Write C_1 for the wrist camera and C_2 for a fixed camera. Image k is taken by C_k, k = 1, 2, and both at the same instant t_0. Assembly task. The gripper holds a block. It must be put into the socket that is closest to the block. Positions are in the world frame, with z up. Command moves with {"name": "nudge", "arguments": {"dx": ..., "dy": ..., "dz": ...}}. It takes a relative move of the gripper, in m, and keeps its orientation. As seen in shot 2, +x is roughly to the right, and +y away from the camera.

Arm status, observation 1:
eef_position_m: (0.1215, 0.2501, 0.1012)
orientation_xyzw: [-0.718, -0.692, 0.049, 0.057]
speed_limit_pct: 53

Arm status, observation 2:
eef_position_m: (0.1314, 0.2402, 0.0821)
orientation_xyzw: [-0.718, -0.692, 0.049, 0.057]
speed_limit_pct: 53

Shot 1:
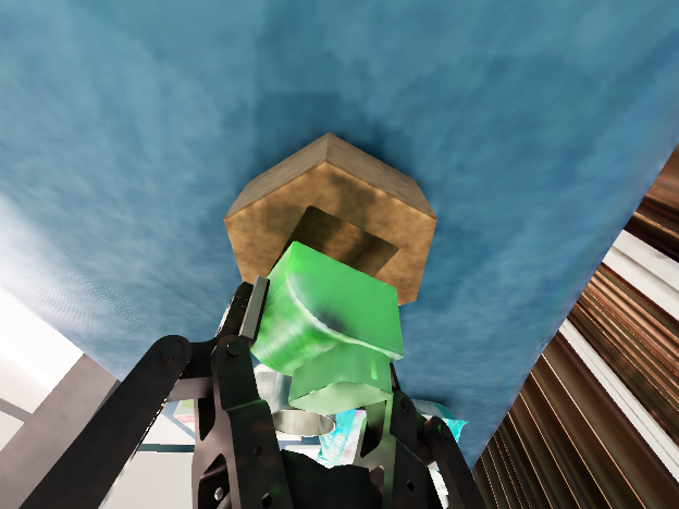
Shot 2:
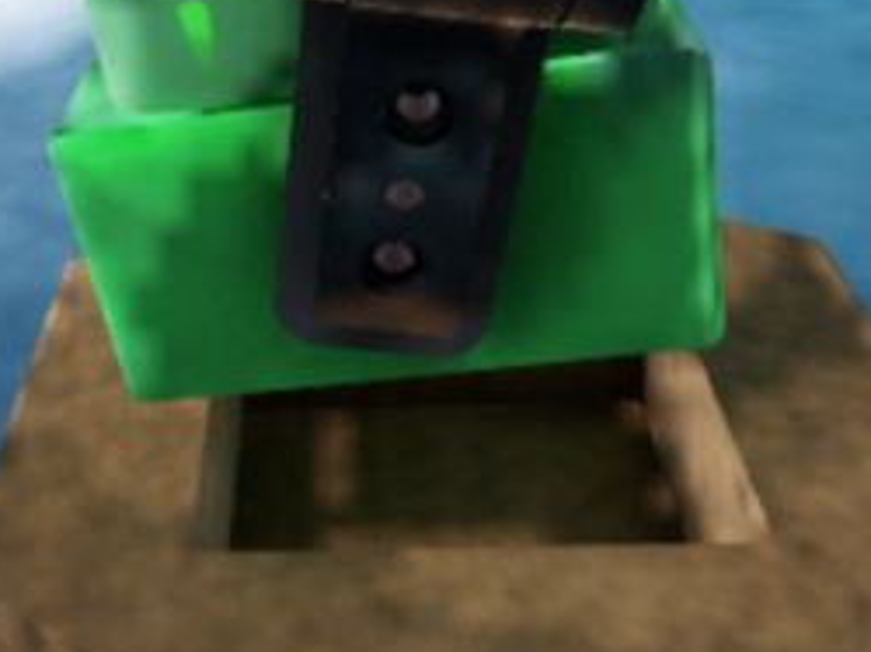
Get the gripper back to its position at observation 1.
{"name": "nudge", "arguments": {"dx": -0.0099, "dy": 0.0099, "dz": 0.0191}}

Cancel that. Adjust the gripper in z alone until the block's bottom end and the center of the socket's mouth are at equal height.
{"name": "nudge", "arguments": {"dx": 0.0000, "dy": 0.0000, "dz": -0.0216}}

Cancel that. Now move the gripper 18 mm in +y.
{"name": "nudge", "arguments": {"dx": 0.0000, "dy": 0.0180, "dz": 0.0000}}

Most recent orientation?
[-0.718, -0.692, 0.049, 0.057]
